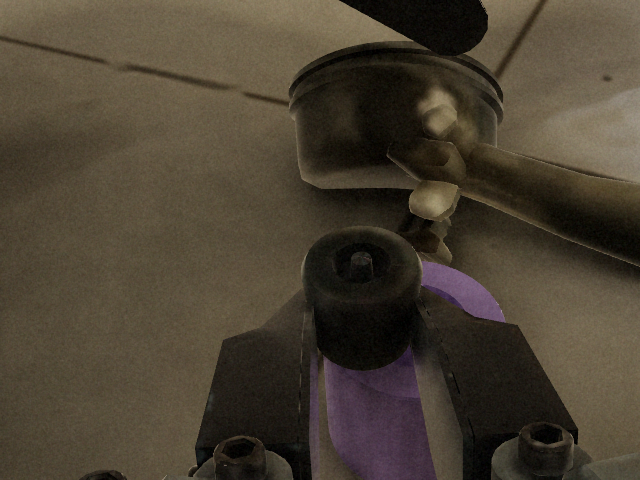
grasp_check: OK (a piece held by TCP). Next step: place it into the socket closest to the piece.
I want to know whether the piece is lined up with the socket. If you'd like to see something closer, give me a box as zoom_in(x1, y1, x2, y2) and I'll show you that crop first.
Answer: zoom_in(170, 130, 520, 480)
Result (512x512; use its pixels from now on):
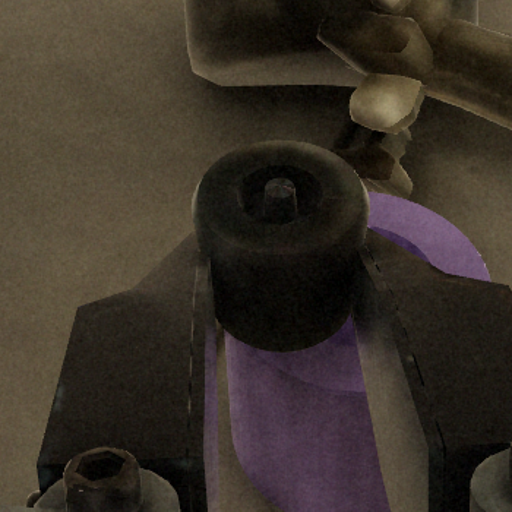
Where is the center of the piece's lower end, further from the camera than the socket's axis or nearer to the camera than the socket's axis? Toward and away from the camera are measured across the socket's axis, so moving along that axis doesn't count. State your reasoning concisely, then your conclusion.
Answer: Leading end at (281, 302), socket at (355, 282)
Gap along the axis ≈ 13.4 mm
Pushed straight in, it lands at (282, 367)
Its miss has a component of 88.1 px nearer to the camera
Scale that way ≈ 5.62 px/mm
Offset = 88.1 / 5.62 = 15.7 mm
Final answer: Nearer
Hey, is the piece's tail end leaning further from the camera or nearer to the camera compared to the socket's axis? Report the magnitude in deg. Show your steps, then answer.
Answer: Leading end at (281, 302)
20 mm back along its center line: (279, 186)
If it were straight, that would be at (279, 187)
The difference has a component of 1.0 px further from the camera
At about 6.08 px/mm, that's 1.0 / 6.08 = 0.2 mm
Its tail end leans asin(0.2 / 20) = 1° that way, so its leading end points nearer to the camera
Final answer: 1 degree further
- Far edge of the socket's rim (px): (355, 224)
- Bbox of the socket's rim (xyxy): [274, 224, 437, 346]
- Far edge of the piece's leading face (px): (284, 251)
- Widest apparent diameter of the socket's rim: 163 px
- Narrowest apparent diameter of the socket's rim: 121 px
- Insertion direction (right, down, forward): [0.05, 0.74, 0.67]
